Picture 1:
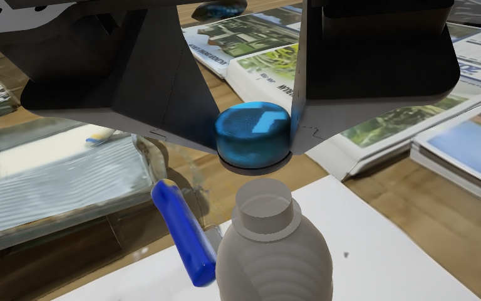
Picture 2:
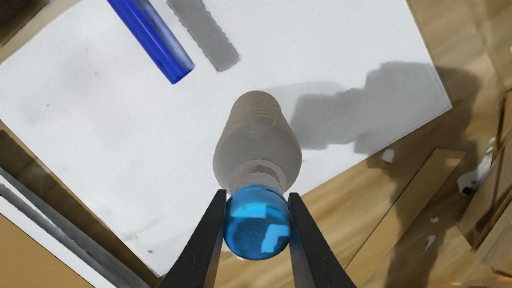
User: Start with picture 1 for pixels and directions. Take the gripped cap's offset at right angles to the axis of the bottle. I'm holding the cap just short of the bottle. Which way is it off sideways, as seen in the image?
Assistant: Left.
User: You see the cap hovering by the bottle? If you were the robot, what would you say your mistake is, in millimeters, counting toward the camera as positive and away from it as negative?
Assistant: -2.6 mm
